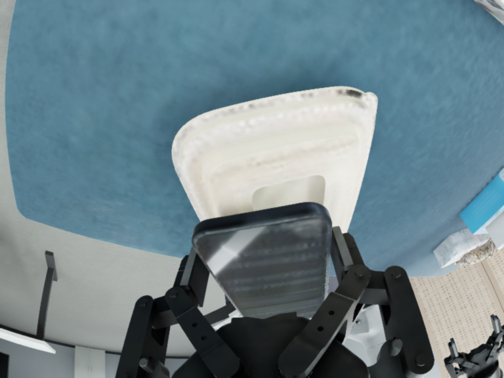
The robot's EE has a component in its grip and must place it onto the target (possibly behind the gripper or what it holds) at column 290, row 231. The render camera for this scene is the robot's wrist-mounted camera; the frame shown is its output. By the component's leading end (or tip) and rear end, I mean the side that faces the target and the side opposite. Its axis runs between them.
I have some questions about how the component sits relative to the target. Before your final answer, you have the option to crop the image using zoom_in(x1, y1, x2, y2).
zoom_in(140, 60, 440, 360)
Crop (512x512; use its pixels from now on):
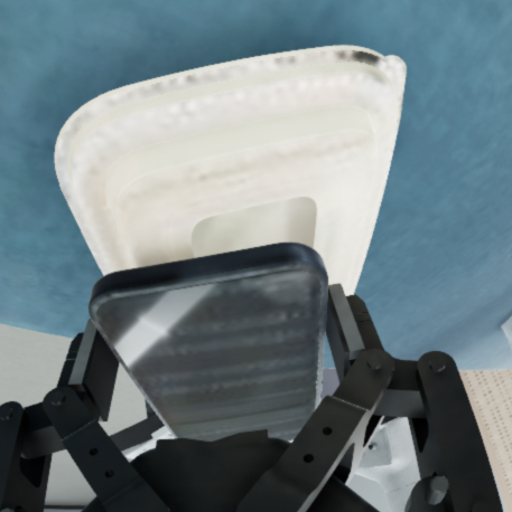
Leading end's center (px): (231, 374)
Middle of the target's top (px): (258, 292)
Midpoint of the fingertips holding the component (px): (215, 311)
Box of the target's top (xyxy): [112, 138, 378, 372]
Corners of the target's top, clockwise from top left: (112, 195), (378, 138), (330, 338), (187, 372)
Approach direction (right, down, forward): [-0.16, -0.73, 0.66]
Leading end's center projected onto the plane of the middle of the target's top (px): (222, 332)
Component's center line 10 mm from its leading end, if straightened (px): (236, 393)
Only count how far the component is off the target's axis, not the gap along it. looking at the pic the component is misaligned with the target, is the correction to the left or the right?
to the right
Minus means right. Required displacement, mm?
-21.3 mm
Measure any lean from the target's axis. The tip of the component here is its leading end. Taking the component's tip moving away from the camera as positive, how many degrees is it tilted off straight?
8°
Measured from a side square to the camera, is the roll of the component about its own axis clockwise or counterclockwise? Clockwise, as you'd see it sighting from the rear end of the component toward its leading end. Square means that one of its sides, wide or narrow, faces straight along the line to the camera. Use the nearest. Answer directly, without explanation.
Counterclockwise
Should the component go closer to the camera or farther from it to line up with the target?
Closer
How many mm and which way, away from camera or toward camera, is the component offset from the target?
30.2 mm away from the camera.
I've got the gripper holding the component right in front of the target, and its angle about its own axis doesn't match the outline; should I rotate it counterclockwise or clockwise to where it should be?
Rotate it 3° clockwise.
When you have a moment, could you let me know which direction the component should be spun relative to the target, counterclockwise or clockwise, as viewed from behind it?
Clockwise
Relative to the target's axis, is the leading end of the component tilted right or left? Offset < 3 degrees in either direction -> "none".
Right
